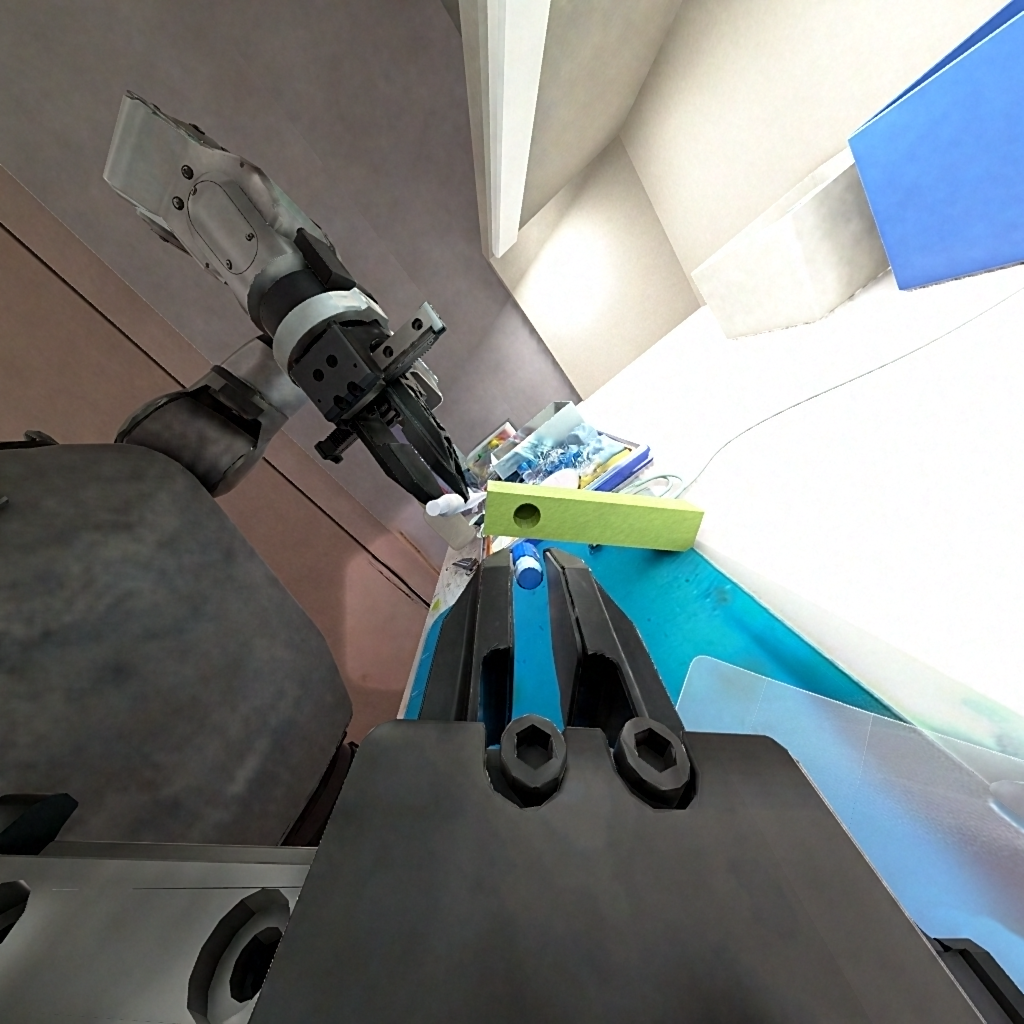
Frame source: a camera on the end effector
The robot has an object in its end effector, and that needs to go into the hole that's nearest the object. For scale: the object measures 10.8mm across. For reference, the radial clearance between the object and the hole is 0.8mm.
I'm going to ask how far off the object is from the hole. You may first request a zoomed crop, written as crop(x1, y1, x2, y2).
crop(450, 490, 600, 640)
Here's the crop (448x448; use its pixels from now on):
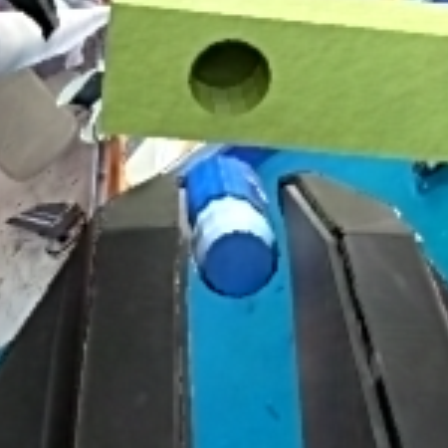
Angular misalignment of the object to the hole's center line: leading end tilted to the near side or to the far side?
far side
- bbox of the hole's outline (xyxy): [188, 39, 271, 116]
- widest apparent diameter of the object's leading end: 88 px
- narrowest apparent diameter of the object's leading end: 81 px
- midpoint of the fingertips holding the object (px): (233, 188)
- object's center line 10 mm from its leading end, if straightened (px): (227, 237)
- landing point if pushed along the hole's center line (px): (202, 108)
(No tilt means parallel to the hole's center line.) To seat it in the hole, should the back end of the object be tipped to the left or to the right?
left
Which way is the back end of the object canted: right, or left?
It's canted right.
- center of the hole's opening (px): (229, 78)
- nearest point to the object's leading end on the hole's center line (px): (253, 160)
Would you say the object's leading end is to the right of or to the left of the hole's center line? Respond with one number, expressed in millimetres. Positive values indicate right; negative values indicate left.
-5
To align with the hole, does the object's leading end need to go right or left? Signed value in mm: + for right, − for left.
5
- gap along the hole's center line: 28 mm
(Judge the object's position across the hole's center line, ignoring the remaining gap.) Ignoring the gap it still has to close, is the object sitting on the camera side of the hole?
No
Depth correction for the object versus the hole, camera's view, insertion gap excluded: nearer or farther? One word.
nearer
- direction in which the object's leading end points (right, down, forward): [-0.07, -0.23, 0.97]
